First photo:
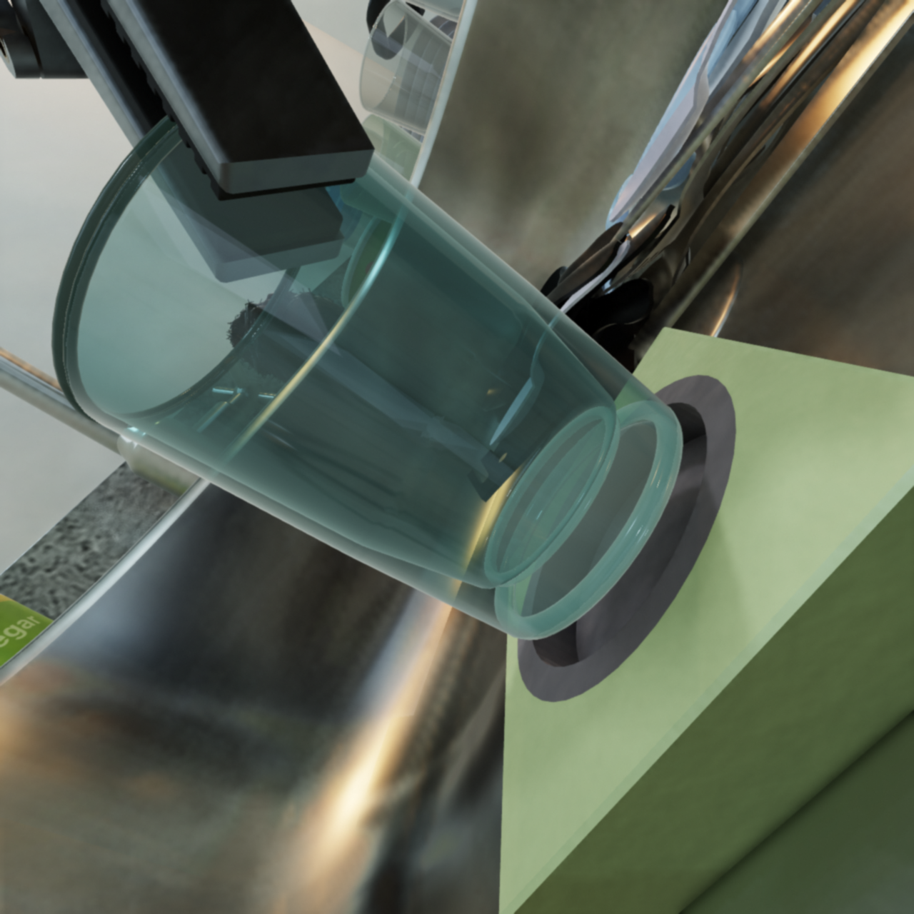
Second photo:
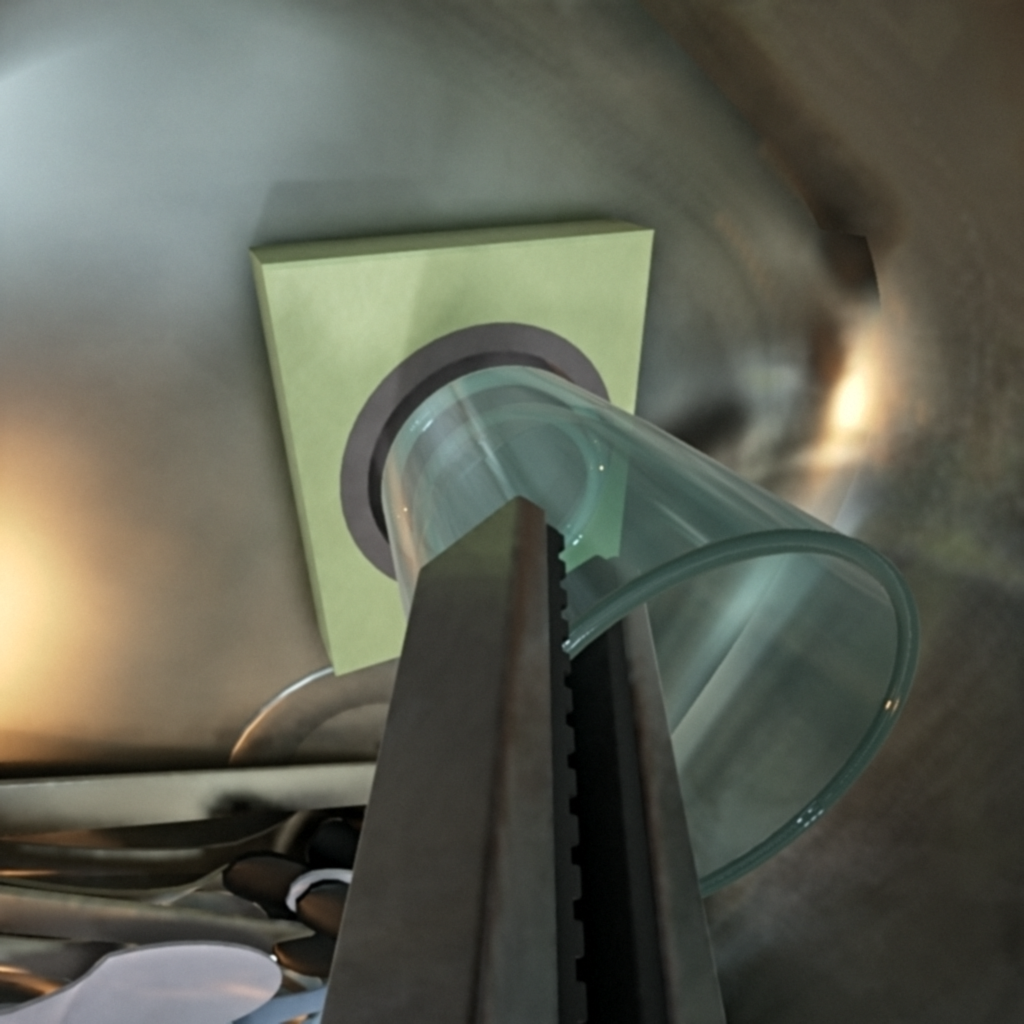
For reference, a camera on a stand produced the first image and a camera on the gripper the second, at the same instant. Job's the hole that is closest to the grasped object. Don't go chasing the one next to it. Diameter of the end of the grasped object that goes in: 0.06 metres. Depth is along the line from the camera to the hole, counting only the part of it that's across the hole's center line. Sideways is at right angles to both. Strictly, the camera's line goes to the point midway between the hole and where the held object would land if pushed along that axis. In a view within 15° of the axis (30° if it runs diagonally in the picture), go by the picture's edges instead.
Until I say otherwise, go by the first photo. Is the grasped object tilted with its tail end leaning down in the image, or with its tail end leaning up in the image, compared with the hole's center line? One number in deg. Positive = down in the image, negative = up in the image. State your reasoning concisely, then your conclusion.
Leading end at (585,519)
50 mm back along its center line: (392,390)
If it were straight, that would be at (382,408)
The difference has a component of 20.5 px up in the image
At about 4.77 px/mm, that's 20.5 / 4.77 = 4.3 mm
Its tail end leans asin(4.3 / 50) = 5° that way, so its leading end points down in the image
Answer: -5

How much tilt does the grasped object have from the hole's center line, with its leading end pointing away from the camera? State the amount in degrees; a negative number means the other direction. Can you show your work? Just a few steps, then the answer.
If it were straight, the grasped object would be seen about 72° from end-on
It's seen about 68° from end-on
Its tail end leans 72 - 68 = 4° toward the camera, so its leading end points away from the camera
Answer: +4
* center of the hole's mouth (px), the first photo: (604,527)
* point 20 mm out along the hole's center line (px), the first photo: (524,483)
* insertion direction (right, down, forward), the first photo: [0.88, 0.48, 0.05]
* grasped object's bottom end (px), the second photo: (497,477)
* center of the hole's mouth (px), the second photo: (488,470)
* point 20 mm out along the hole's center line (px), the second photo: (523,508)
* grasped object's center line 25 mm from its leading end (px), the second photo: (534,527)
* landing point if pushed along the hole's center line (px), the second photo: (489,470)
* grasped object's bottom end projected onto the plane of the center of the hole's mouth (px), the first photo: (603,529)
